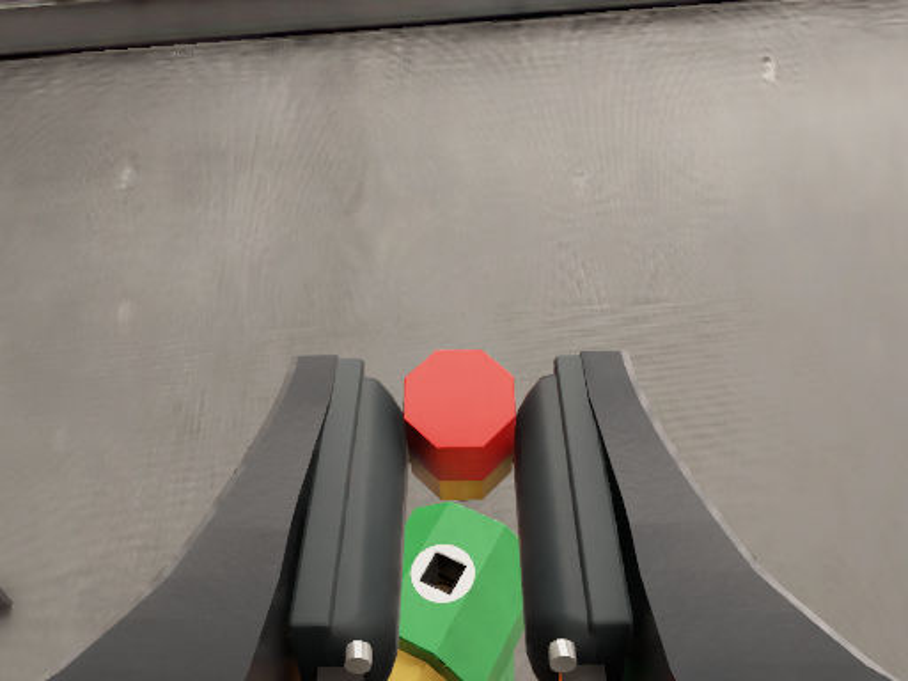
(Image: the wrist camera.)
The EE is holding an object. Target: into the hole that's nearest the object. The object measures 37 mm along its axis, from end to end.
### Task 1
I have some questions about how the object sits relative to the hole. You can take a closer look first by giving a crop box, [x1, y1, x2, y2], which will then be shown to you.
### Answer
[250, 340, 580, 670]
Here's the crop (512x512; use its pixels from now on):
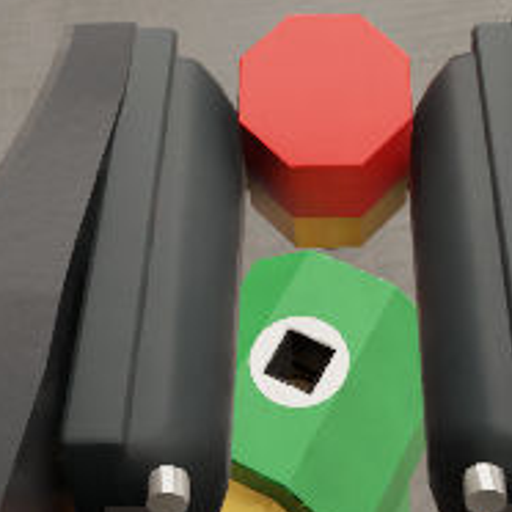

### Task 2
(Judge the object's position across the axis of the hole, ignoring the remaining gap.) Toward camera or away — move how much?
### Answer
0.8 mm away from the camera.

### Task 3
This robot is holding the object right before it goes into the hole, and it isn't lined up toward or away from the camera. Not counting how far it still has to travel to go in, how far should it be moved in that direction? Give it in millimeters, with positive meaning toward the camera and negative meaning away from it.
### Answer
-0.8 mm

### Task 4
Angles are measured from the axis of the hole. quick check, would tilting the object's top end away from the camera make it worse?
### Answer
no

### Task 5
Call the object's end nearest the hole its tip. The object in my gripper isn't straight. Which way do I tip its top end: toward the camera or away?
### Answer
Away from the camera.
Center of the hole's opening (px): (299, 360)
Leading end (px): (330, 235)
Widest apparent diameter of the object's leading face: 40 px
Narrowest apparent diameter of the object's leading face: 37 px
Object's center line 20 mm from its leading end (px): (327, 163)
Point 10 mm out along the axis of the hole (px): (295, 321)
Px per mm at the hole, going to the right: 7.6
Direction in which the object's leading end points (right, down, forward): [0.02, 0.52, 0.86]
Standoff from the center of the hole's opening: 30.1 mm
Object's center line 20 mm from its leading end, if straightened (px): (325, 129)
